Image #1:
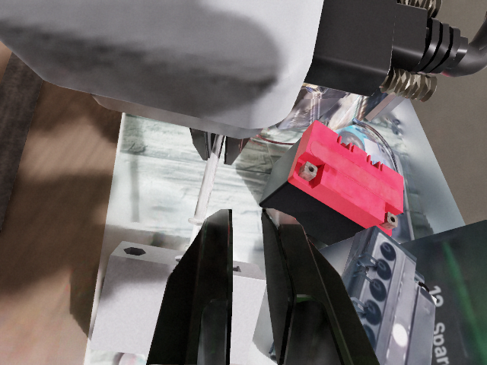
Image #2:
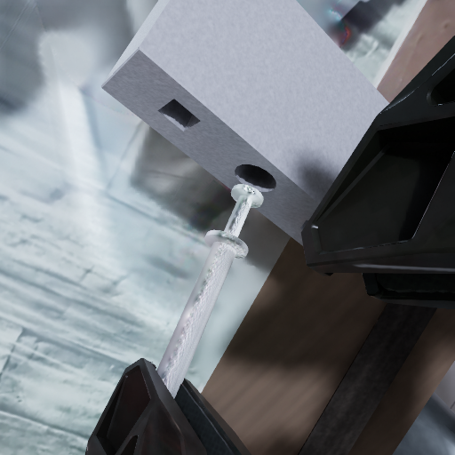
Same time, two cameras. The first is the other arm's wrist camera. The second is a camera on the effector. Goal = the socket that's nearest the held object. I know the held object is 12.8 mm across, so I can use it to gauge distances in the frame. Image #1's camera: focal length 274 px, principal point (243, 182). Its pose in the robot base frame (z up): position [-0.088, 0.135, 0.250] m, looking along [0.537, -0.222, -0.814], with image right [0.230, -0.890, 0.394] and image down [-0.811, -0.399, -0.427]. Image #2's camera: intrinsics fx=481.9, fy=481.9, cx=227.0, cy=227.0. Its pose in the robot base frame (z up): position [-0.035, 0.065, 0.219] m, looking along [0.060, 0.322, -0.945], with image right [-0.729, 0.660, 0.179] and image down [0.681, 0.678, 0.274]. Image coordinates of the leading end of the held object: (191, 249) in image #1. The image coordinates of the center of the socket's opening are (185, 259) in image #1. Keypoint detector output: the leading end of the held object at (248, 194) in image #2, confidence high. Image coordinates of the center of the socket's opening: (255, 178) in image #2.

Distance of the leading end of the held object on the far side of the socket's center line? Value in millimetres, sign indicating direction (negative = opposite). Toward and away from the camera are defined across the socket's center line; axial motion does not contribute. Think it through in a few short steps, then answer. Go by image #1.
Image #1: leading end at (191, 249), socket at (185, 259)
Image #2: leading end at (248, 194), socket at (255, 178)
Let g be the gap along the axis, d the offset away from image #1's camera, and s the offset to the right in image #1
s ≈ 2.2 mm
In image #1 it looks 6.7 mm out along the axis: 0.93 g + 0.36 d = 6.7
In image #2 it looks -0.1 mm across the axis (right is positive): -0.53 d - 0.85 s = -0.1
Solving: g = 8.5 mm, d = -3.3 mm
Answer: -3.3
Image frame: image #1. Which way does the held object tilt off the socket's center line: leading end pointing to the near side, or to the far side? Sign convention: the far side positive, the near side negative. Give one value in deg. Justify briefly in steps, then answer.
If it were straight, the held object would be seen about 71° from end-on
It's seen about 70° from end-on
Its rear end leans 71 - 70 = 1° to the near side, so its leading end points to the far side
Answer: +1
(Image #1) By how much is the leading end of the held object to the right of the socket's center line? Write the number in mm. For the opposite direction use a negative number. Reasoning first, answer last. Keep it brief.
Leading end at (191, 249), socket at (185, 259)
Gap along the axis ≈ 8.4 mm
Pushed straight in, it lands at (188, 262)
Its miss has a component of 3.5 px right
Scale that way ≈ 1.61 px/mm
Offset = 3.5 / 1.61 = 2.2 mm
Answer: +2.2
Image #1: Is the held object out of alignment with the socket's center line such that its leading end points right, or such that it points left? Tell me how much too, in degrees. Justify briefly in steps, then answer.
Leading end at (191, 249)
50 mm back along its center line: (210, 171)
If it were straight, that would be at (210, 171)
The difference has a component of 0.3 px right
At about 1.65 px/mm, that's 0.3 / 1.65 = 0.2 mm
Its rear end leans asin(0.2 / 50) = 0° that way
Answer: 0 degrees
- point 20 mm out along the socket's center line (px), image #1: (192, 229)
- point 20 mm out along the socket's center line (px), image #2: (232, 231)
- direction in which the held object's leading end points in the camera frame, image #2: [0.36, -0.83, 0.43]
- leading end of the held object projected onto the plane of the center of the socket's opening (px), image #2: (257, 172)
